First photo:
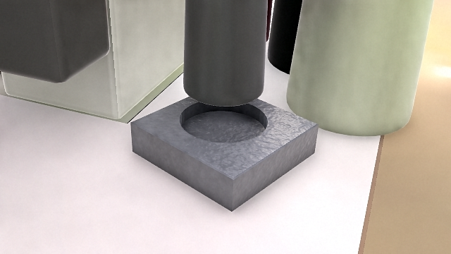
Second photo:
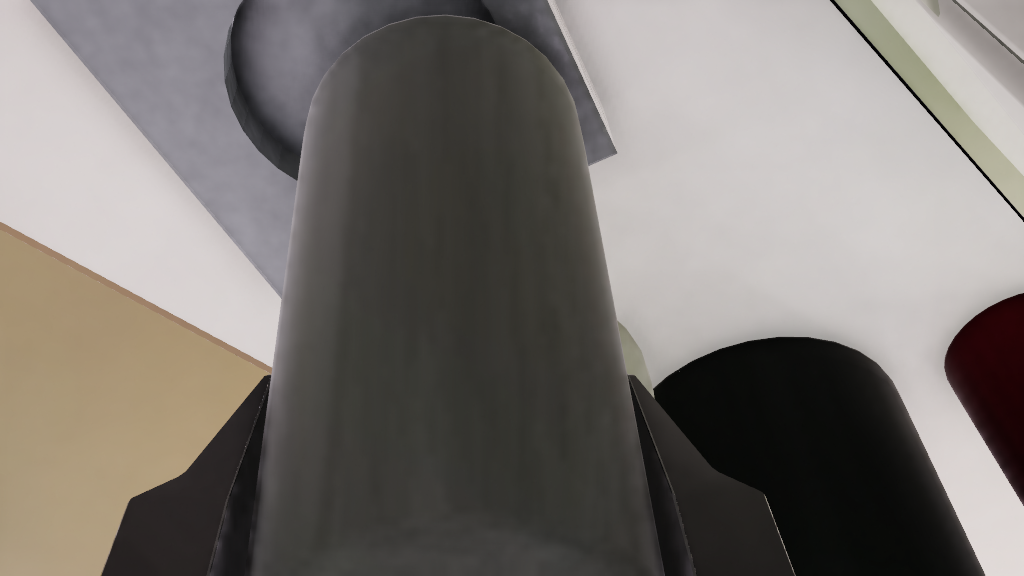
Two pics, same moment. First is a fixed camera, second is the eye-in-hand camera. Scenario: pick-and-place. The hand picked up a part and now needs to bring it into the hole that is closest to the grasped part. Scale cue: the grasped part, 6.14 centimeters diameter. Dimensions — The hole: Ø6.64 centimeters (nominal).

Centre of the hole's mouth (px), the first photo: x=223, y=119
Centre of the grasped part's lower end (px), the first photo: x=223, y=88
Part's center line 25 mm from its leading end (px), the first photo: x=224, y=58
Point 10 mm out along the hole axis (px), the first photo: x=224, y=107
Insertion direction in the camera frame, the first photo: [-0.04, 0.86, 0.51]
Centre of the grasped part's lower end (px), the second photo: x=444, y=141
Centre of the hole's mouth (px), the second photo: x=369, y=83
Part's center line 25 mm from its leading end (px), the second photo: x=446, y=202
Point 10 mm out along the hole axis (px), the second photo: x=367, y=103
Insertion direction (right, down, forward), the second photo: [-0.08, -0.63, 0.77]
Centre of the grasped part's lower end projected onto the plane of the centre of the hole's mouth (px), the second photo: x=442, y=105
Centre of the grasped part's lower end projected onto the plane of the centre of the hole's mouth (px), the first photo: x=222, y=107

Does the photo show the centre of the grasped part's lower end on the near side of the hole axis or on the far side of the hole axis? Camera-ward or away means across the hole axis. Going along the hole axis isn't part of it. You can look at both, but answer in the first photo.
Far side

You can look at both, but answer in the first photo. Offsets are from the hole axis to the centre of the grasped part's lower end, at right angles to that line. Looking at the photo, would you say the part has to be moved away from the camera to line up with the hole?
No

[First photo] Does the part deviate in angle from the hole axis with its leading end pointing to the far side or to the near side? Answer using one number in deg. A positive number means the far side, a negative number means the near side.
+0.6
